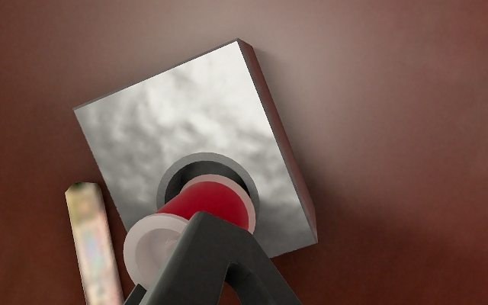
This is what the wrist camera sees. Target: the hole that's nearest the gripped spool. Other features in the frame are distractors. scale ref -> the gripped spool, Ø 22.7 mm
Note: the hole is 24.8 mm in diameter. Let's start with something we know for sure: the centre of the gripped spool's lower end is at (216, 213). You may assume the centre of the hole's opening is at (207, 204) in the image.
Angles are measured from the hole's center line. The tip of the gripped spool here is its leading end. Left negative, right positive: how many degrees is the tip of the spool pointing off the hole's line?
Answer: 11°

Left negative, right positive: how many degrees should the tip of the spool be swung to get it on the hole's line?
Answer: -11°

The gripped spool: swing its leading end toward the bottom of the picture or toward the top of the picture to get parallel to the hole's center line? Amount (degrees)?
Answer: down, 7°

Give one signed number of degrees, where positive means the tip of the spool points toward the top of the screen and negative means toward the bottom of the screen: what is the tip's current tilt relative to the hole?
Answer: 7

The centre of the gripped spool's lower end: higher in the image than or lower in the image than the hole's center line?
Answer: lower

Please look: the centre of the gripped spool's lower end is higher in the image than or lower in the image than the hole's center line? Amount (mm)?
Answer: lower, 1 mm
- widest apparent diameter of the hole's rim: 89 px
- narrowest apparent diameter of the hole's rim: 83 px
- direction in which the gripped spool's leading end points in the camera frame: [0.32, -0.28, 0.91]
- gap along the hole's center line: 5 mm
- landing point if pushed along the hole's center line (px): (219, 207)
